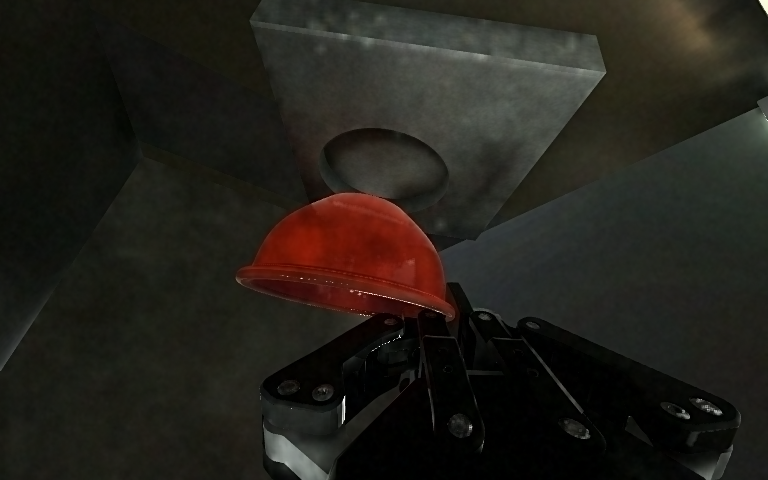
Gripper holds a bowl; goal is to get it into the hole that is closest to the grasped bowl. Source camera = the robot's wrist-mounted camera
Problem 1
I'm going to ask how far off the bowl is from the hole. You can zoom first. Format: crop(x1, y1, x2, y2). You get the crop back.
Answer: crop(260, 40, 580, 360)
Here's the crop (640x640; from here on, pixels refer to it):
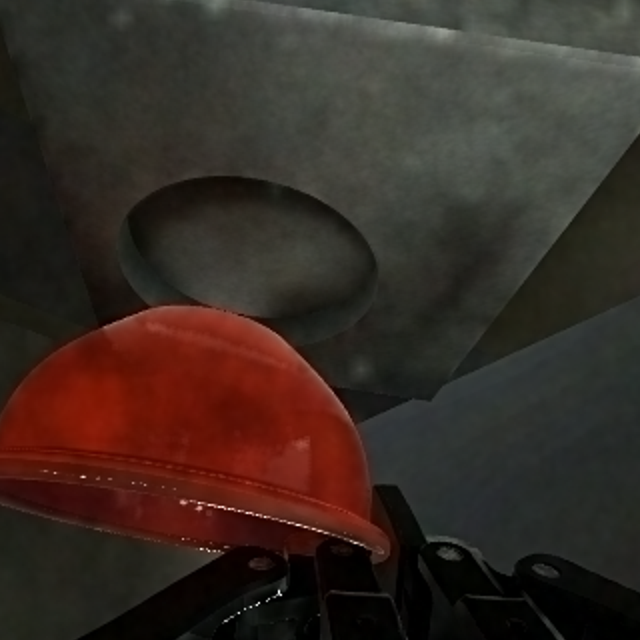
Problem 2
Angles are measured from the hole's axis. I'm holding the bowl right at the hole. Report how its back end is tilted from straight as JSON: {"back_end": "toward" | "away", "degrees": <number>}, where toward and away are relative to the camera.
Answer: {"back_end": "away", "degrees": 7}
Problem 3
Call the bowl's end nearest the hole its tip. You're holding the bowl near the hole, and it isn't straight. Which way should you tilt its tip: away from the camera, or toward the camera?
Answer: away
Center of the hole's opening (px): (245, 278)
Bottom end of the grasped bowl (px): (211, 345)
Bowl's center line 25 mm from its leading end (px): (194, 426)
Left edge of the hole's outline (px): (117, 251)
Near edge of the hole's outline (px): (267, 181)
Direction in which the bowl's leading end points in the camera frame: [0.16, -0.93, 0.33]
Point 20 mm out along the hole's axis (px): (235, 333)
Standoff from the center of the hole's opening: 25.2 mm
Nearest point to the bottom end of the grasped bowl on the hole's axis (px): (232, 348)
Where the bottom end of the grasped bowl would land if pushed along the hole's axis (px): (225, 276)
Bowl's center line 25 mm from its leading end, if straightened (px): (194, 423)
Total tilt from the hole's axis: 7°
